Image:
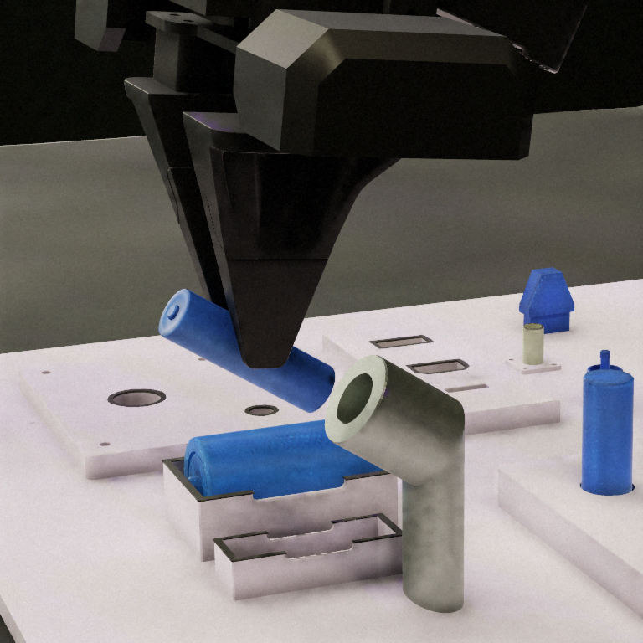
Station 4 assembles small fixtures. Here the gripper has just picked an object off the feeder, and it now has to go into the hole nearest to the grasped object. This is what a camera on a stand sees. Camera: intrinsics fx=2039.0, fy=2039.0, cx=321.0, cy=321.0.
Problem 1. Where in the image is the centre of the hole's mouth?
(354, 398)

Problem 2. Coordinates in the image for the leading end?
(320, 390)

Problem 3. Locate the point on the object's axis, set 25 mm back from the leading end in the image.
(248, 352)

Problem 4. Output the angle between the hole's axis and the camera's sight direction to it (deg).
62°

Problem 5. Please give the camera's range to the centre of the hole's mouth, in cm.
57.3 cm

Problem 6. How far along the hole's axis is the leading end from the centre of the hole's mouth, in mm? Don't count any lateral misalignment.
11.6 mm

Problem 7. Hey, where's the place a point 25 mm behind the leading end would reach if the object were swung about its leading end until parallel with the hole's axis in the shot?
(248, 350)

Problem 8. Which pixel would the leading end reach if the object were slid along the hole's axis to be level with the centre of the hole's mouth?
(353, 408)

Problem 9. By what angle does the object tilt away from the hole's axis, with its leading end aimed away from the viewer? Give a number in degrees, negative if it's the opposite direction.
+1

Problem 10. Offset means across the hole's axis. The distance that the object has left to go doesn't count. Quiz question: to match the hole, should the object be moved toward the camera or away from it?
Away from it

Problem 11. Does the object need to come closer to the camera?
No.

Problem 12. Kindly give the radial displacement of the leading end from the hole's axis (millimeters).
3.3 mm
